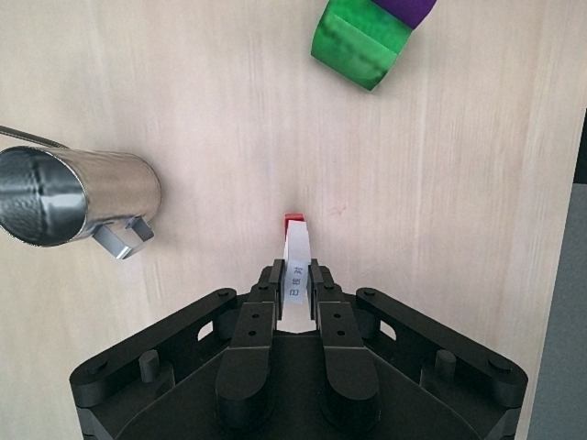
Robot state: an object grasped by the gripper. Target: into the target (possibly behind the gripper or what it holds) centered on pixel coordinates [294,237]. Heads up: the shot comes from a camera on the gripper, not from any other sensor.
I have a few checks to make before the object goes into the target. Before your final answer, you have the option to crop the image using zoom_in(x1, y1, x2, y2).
zoom_in(250, 200, 360, 310)
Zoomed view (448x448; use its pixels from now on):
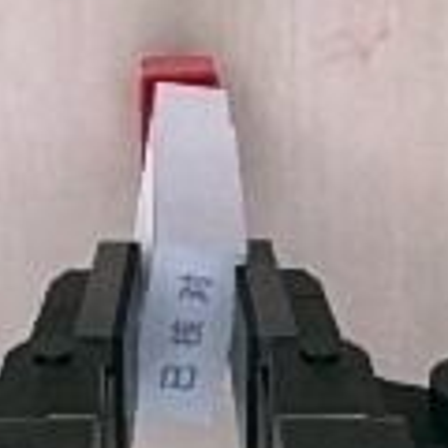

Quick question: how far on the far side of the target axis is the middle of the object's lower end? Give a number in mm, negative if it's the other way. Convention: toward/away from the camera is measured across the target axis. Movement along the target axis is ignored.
-0.4

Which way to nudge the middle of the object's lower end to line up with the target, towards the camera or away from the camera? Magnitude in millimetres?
0.4 mm away

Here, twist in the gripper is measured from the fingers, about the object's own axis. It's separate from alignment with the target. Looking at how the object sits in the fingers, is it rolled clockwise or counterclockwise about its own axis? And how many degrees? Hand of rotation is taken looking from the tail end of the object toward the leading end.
8.5° clockwise

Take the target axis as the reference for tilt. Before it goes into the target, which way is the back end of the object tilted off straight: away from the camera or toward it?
The back end is tilted 11.0° away from the camera.

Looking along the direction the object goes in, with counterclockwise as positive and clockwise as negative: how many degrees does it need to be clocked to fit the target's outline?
9.2°

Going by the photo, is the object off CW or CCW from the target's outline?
It's off 9.2° CW.
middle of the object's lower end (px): (180, 158)
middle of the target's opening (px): (181, 154)
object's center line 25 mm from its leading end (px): (181, 217)
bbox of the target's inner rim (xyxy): [143, 76, 217, 230]
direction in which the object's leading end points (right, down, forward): [-0.01, -0.38, 0.92]
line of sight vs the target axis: 15.9°

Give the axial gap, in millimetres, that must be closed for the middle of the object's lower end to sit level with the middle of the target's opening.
Can't tell exactly from this far: roughly 0 to 19 mm. A closer look would settle it.
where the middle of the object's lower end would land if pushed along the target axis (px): (179, 153)
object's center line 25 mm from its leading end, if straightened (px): (182, 194)
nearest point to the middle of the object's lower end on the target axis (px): (181, 159)
